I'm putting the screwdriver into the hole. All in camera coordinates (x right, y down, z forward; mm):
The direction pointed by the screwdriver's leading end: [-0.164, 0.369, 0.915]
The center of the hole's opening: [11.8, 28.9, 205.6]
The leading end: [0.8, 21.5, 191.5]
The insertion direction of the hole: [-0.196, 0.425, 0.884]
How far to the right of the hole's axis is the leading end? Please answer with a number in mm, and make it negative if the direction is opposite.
-14
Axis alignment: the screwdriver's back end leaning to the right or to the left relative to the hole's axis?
left
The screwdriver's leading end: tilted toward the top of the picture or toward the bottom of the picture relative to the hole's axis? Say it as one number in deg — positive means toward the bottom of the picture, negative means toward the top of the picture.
-4
